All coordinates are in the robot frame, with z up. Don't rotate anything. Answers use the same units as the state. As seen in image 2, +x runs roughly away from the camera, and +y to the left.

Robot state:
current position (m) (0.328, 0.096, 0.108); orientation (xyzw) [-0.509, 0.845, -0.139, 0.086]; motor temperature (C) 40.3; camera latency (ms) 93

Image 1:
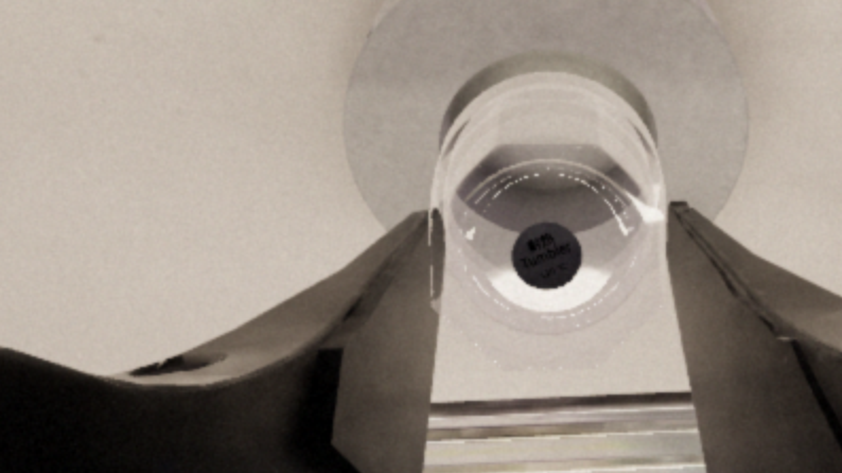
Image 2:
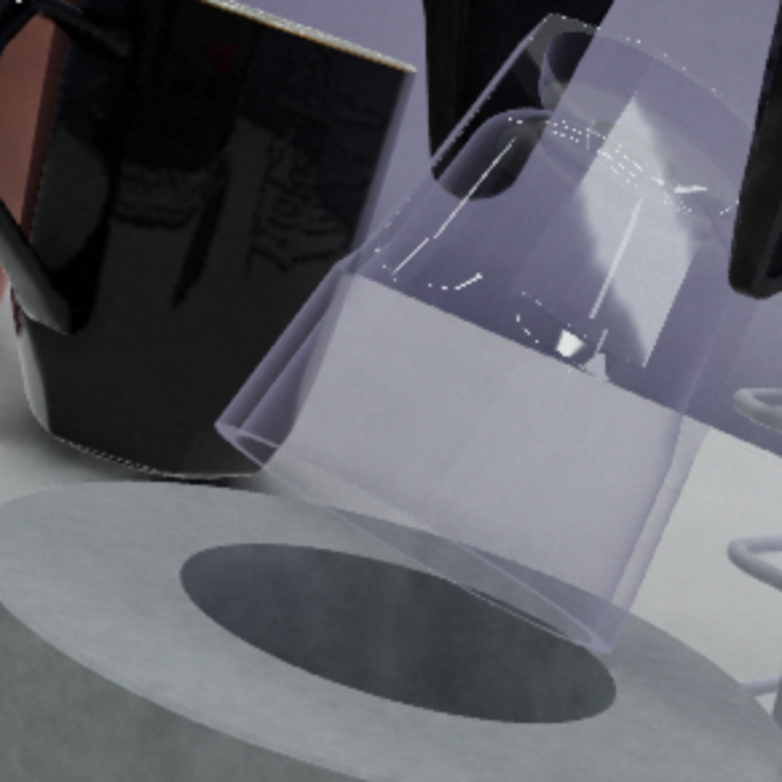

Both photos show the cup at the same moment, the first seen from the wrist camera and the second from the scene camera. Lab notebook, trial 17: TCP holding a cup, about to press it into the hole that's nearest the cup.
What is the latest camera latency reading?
93 ms
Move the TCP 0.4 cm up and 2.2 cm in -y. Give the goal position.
(0.328, 0.074, 0.112)
